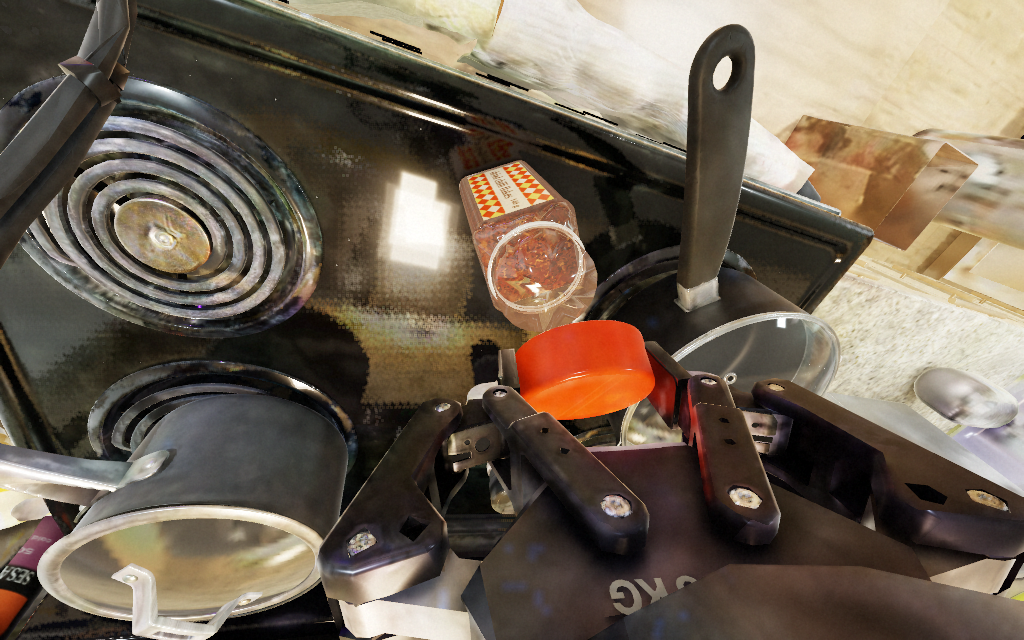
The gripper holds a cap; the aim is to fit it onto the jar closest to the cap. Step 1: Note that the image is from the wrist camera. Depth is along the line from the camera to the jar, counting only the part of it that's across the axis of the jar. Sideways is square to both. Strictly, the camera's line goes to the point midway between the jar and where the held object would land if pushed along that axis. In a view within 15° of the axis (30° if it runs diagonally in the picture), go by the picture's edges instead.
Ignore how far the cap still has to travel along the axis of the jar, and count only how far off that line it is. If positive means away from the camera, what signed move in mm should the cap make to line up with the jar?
-14.9 mm

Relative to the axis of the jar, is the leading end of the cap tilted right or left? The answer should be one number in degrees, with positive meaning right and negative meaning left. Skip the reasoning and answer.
+14

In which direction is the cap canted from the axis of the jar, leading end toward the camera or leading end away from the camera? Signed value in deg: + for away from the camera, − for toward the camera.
-20

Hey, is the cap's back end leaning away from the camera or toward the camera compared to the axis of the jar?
Away

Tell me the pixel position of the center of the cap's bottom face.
[576, 353]

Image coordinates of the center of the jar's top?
[548, 290]

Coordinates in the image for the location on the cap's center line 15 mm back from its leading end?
[583, 384]

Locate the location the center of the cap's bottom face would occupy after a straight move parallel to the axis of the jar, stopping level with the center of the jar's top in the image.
[556, 313]

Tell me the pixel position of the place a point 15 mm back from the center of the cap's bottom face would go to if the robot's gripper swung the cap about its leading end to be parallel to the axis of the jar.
[589, 375]
